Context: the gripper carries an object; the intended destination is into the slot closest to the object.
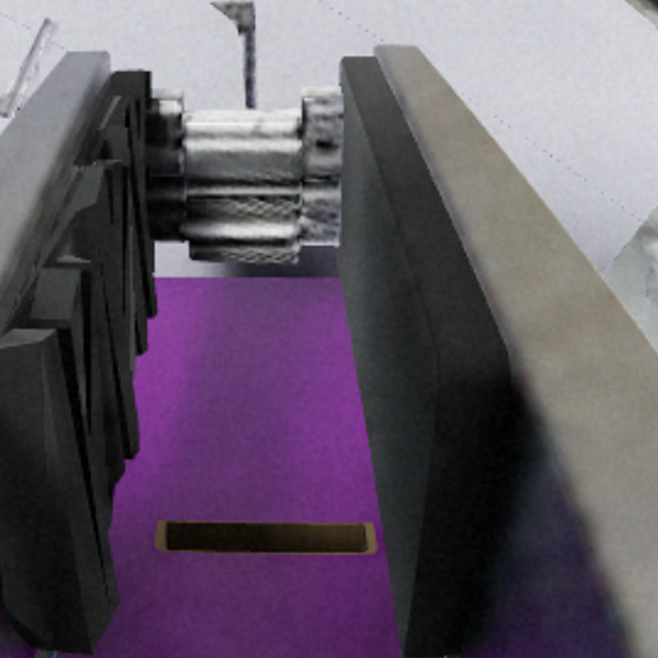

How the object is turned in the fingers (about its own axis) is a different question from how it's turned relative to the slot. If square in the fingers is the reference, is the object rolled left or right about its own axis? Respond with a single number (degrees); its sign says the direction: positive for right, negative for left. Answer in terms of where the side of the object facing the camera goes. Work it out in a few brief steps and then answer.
Across its leading end, its midline runs from (190, 259) to (299, 259)
Square in the fingers, that would run from (189, 259) to (299, 258)
So it's rolled about 1° left
Final answer: -1
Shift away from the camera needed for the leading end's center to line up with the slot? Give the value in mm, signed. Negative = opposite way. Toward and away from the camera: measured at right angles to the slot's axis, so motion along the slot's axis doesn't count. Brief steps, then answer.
Leading end at (244, 259), slot at (265, 537)
Gap along the axis ≈ 24.0 mm
Pushed straight in, it lands at (242, 479)
Its miss has a component of 57.6 px farther from the camera
Scale that way ≈ 6.25 px/mm
Offset = 57.6 / 6.25 = 9.2 mm
Final answer: -9.2
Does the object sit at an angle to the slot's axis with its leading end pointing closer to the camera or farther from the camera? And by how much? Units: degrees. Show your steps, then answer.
If it were straight, the object would be seen about 67° from end-on
It's seen about 61° from end-on
Its rear end leans 67 - 61 = 6° closer to the camera, so its leading end points farther from the camera
Final answer: 6 degrees farther
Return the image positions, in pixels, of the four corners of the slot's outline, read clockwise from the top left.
(166, 521), (364, 523), (368, 552), (162, 550)
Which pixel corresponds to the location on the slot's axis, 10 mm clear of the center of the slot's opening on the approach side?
(268, 449)
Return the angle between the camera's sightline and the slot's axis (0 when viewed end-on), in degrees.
51
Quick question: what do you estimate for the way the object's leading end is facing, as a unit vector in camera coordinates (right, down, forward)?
[0.03, 0.88, 0.48]
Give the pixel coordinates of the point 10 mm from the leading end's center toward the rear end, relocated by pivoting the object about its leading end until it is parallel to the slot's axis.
(245, 151)
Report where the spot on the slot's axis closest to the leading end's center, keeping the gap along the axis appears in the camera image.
(272, 304)
